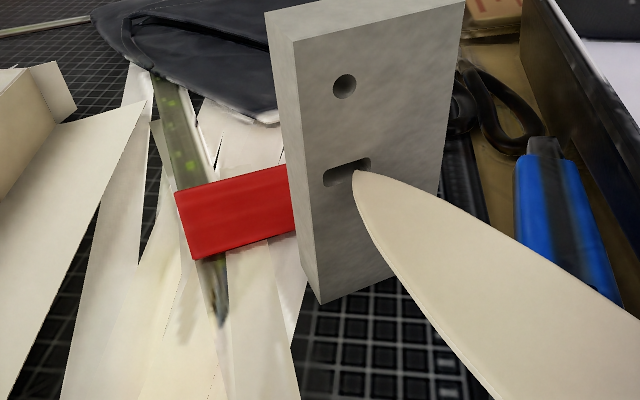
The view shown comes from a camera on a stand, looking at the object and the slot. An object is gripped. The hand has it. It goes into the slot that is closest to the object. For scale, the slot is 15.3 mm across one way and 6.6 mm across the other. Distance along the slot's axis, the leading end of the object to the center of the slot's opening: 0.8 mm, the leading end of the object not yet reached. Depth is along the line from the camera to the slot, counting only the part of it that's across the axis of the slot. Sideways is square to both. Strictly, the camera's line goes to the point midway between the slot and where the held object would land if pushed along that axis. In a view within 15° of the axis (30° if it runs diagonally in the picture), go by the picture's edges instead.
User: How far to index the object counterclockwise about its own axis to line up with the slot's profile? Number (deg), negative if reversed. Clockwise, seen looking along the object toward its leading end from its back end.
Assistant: -8
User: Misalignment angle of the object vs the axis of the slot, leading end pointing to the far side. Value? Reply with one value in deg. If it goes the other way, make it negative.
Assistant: 12
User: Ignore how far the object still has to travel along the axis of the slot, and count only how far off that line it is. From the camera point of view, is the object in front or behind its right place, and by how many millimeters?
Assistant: Behind, 2 mm
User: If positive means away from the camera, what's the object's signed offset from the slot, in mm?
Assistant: +2 mm
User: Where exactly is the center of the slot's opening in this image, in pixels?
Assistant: [347, 172]
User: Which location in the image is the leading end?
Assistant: [355, 174]
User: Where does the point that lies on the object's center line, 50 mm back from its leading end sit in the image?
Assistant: [462, 269]
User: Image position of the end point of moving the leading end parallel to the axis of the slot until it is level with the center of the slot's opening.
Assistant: [354, 173]
